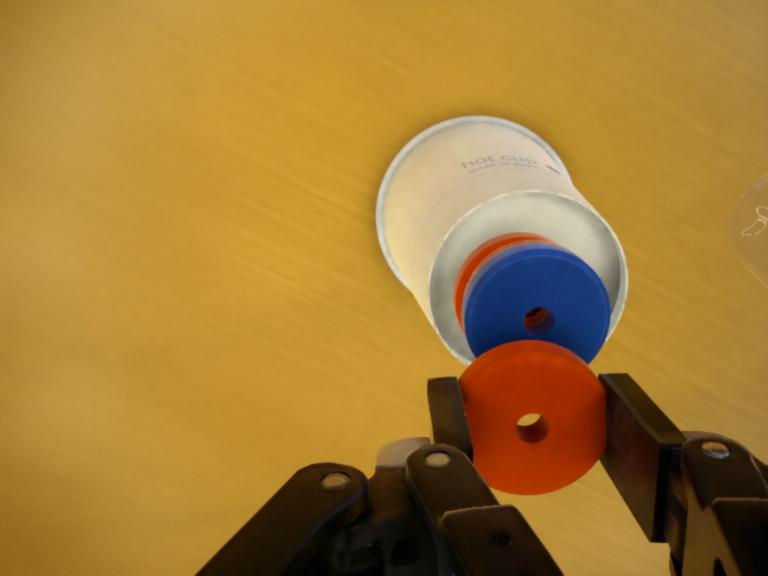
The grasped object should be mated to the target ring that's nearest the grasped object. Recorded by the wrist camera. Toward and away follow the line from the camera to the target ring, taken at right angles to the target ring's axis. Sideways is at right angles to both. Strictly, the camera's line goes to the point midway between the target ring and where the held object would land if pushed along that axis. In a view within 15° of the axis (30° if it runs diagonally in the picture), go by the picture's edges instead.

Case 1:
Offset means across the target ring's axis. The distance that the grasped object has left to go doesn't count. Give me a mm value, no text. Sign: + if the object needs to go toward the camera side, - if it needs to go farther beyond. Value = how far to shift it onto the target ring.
13.4

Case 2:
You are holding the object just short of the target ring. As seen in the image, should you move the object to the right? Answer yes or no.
Yes

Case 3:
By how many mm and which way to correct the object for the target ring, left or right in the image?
13.5 mm right

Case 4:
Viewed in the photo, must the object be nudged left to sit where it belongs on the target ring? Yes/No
No
